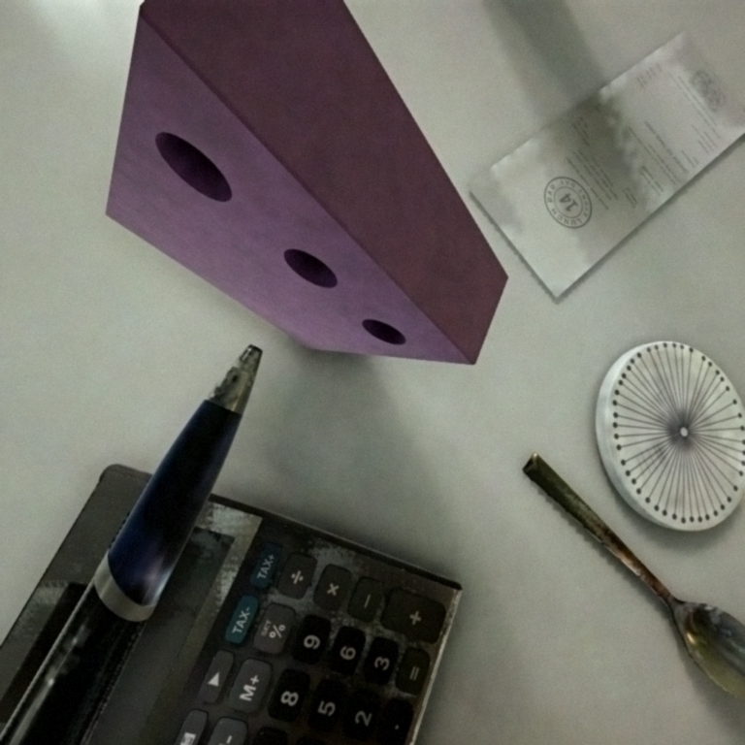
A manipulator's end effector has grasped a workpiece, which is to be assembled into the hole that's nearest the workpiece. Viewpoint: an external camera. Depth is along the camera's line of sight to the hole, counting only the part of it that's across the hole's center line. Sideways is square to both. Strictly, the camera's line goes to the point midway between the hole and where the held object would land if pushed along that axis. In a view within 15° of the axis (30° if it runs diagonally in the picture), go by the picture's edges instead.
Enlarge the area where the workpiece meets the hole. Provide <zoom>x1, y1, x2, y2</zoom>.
<zoom>80, 220, 410, 550</zoom>
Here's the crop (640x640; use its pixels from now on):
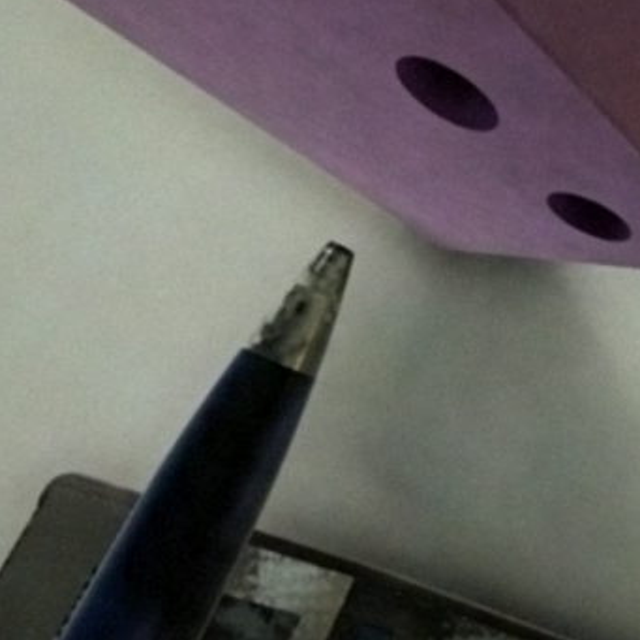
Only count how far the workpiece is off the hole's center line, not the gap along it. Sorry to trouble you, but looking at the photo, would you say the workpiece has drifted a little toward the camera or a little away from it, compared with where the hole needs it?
away
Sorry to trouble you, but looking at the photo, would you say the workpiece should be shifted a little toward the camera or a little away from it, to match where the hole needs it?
toward
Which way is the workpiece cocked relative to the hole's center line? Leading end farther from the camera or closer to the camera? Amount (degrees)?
1° farther
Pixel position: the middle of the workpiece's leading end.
(341,247)
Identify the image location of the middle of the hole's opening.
(447,96)
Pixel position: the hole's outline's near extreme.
(460,74)
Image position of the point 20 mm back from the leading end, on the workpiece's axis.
(254,410)
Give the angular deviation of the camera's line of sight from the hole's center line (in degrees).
66
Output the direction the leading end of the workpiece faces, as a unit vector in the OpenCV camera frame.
[0.39, -0.89, 0.24]
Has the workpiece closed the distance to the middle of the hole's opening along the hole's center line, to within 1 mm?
No
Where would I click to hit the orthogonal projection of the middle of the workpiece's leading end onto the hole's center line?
(361,251)
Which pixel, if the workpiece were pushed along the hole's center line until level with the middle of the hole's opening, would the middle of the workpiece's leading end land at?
(425,98)
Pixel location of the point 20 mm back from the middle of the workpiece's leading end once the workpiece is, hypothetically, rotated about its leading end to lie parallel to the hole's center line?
(251,408)
